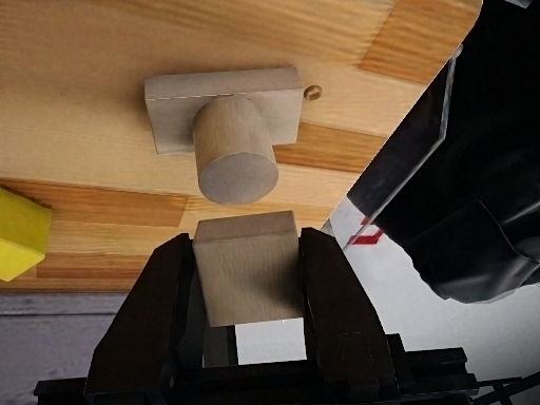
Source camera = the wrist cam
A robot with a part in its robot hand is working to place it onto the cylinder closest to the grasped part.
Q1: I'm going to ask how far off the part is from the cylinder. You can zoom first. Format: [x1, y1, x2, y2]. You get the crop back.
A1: [140, 100, 360, 320]
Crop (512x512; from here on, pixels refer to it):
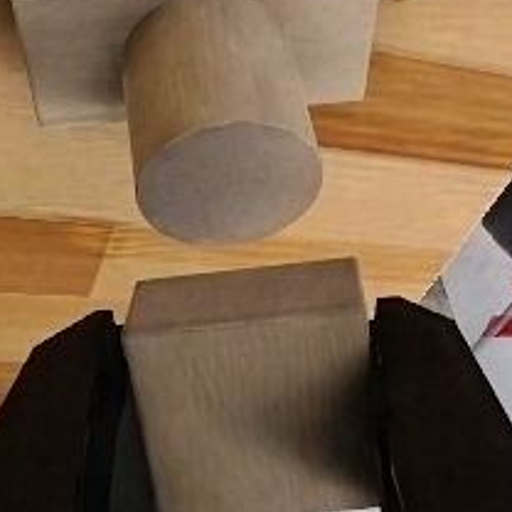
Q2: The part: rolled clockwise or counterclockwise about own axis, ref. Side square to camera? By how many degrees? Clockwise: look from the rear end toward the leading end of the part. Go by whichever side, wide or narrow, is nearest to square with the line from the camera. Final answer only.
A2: 9° counterclockwise
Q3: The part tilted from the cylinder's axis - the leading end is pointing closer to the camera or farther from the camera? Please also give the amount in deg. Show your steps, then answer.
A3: If it were straight, the part would be seen about 60° from end-on
It's seen about 31° from end-on
Its rear end leans 60 - 31 = 29° closer to the camera, so its leading end points farther from the camera
So: 29° farther
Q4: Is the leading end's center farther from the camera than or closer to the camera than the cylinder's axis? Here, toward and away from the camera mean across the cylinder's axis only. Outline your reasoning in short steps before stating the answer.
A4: Leading end at [260, 365], cylinder at [231, 189]
Gap along the axis ≈ 30.3 mm
Pushed straight on, it lands at [229, 199]
Its miss has a component of 9.9 px farther from the camera
Scale that way ≈ 4.14 px/mm
Offset = 9.9 / 4.14 = 2.4 mm
So: farther
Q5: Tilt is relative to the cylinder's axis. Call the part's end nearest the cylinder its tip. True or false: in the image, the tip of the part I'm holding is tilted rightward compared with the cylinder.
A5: True
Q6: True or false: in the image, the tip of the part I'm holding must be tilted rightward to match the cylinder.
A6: False
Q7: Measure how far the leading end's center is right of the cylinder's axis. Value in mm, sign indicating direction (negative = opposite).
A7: -0.5
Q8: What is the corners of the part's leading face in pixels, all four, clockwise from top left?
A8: [133, 278], [358, 253], [377, 444], [172, 466]
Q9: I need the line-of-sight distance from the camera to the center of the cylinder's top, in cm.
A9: 15.4 cm
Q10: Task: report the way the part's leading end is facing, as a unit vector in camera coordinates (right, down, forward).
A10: [-0.02, -0.40, 0.91]
